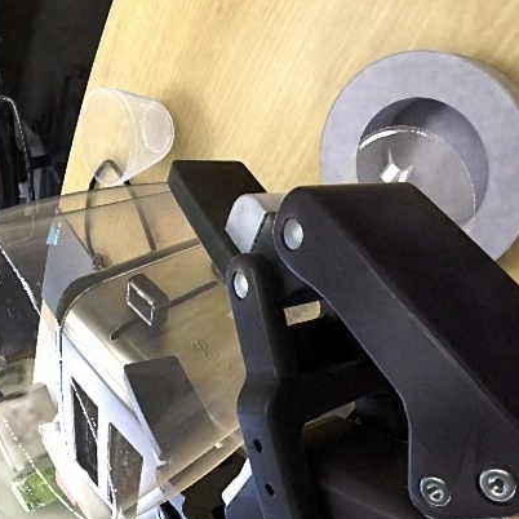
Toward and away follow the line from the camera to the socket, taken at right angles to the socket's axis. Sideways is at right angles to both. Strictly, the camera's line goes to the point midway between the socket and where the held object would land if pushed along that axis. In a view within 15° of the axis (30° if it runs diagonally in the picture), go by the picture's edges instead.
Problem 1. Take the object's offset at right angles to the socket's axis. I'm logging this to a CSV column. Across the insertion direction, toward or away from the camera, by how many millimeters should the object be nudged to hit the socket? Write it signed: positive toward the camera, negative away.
6.0
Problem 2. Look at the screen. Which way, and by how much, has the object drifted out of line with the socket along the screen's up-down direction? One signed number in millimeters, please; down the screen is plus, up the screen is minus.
+11.4 mm
